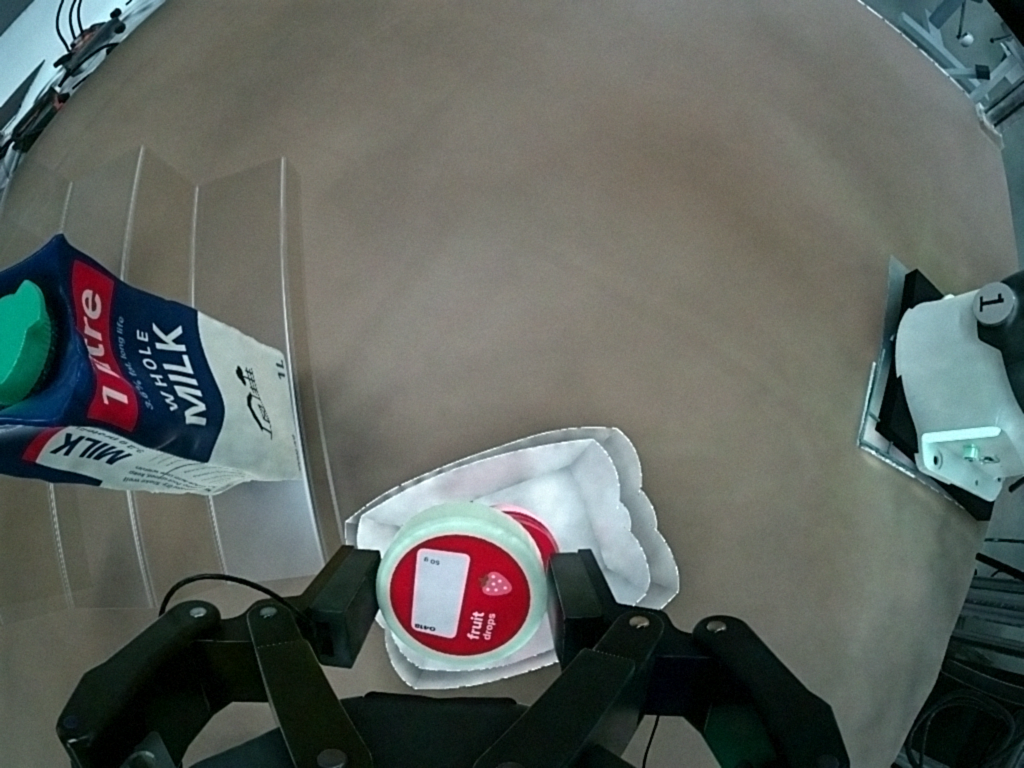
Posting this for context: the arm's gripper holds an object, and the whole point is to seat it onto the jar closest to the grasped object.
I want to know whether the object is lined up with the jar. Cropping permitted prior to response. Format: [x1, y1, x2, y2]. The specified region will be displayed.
[340, 370, 690, 720]
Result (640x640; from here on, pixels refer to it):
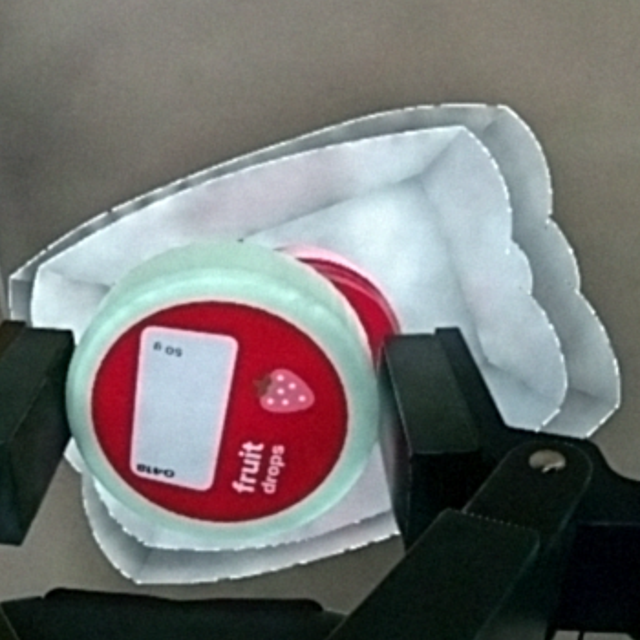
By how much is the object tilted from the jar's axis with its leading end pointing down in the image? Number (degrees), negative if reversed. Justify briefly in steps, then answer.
Leading end at (226,376)
10 mm back along its center line: (223,400)
If it were straight, that would be at (224,388)
The difference has a component of 11.8 px down in the image
At about 5.29 px/mm, that's 11.8 / 5.29 = 2.2 mm
Its back end leans asin(2.2 / 10) = 13° that way, so its leading end points up in the image
Final answer: -13
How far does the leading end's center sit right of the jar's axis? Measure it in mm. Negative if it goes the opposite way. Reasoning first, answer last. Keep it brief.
Leading end at (226,376), jar at (310,375)
Gap along the axis ≈ 40.6 mm
Pushed straight on, it lands at (233,340)
Its miss has a component of 77.7 px left
Scale that way ≈ 4.24 px/mm
Offset = 77.7 / 4.24 = 18.3 mm
Final answer: -18.3
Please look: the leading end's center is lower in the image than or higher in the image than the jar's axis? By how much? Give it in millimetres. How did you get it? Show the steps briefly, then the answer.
Leading end at (226,376), jar at (310,375)
Gap along the axis ≈ 40.6 mm
Pushed straight on, it lands at (233,340)
Its miss has a component of 35.1 px up in the image
Scale that way ≈ 4.06 px/mm
Offset = 35.1 / 4.06 = 8.6 mm
Final answer: 8.6 mm higher
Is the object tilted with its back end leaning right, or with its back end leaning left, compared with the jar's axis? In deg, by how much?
2 degrees left
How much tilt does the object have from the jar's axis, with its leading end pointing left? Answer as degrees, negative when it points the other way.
-2
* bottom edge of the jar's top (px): (310,468)
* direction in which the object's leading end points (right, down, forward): [-0.03, -0.04, 1.00]
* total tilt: 13 degrees
